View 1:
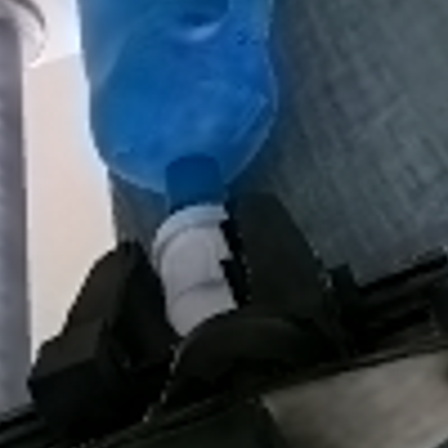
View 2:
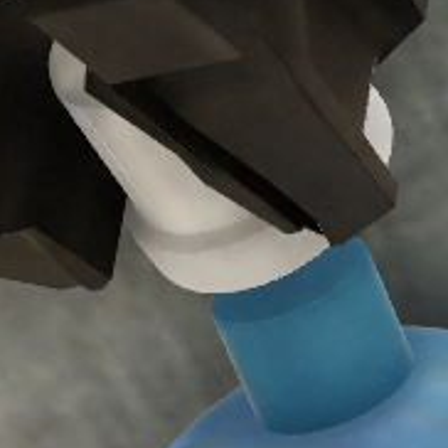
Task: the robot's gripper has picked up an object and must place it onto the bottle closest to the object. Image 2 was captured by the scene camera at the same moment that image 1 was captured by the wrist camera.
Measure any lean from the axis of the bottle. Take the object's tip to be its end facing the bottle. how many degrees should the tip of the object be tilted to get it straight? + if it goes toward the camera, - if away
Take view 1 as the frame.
+18.4°
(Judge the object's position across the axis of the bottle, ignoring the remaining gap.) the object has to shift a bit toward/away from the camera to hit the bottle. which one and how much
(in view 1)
toward, 3 mm
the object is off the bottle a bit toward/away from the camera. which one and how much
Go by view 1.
away, 3 mm
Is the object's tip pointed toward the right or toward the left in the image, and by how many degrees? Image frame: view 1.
Toward the right, 3.5°
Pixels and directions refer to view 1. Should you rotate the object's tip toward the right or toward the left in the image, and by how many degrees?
Toward the left, 3.5°
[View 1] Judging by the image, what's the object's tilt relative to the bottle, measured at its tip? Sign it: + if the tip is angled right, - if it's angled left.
3.5°
